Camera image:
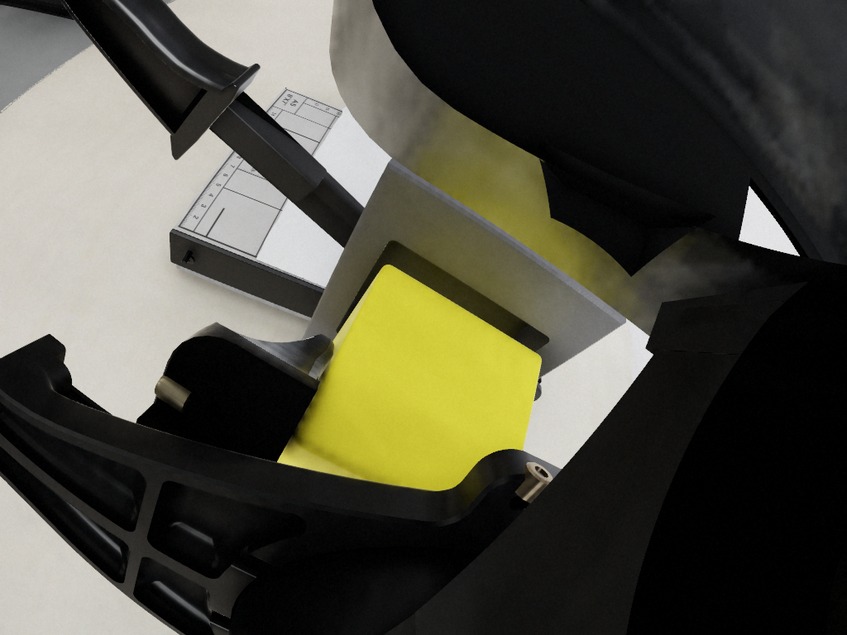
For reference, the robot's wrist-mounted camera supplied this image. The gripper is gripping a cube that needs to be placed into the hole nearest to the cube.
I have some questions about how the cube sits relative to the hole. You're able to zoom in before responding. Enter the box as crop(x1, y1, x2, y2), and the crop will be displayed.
crop(210, 200, 560, 550)
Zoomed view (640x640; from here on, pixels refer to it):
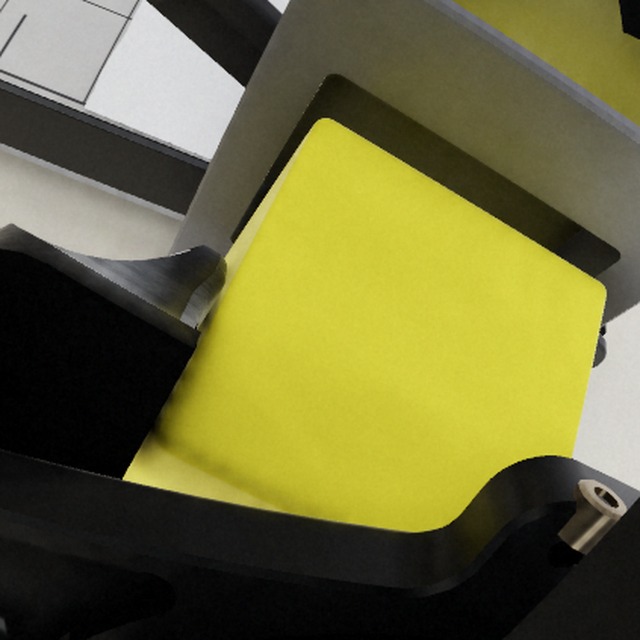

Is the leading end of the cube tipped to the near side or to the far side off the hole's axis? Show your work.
If it were straight, the cube would be seen about 55° from end-on
It's seen about 58° from end-on
Its rear end leans 58 - 55 = 3° to the far side, so its leading end points to the near side
Answer: Near side

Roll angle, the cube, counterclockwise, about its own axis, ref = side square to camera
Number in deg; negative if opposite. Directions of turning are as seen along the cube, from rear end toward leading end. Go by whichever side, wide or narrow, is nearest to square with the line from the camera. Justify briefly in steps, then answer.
Across its leading end, its midline runs from (267, 193) to (519, 337)
Square to the camera, that would run from (259, 215) to (537, 321)
So it's rolled about 16° clockwise
Answer: -16

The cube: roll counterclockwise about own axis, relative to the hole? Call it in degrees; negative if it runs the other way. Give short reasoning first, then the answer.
Across its leading end, its midline runs from (267, 193) to (519, 337)
Matched to the hole, that would run from (266, 195) to (520, 336)
So it's rolled about 1° clockwise
Answer: -1

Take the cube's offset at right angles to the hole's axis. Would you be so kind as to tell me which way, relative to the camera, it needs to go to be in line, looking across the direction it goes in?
Toward the camera

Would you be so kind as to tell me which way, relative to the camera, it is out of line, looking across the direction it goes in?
Away from the camera

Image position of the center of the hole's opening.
(405, 248)

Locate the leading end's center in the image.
(398, 269)

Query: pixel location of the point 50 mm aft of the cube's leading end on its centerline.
(309, 497)

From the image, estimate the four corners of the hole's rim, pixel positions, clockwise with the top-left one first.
(330, 68), (626, 255), (456, 371), (228, 241)

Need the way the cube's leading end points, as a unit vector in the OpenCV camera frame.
[0.31, -0.75, 0.58]

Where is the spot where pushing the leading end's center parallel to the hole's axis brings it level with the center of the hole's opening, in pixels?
(402, 258)

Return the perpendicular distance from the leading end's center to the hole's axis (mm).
3.6 mm
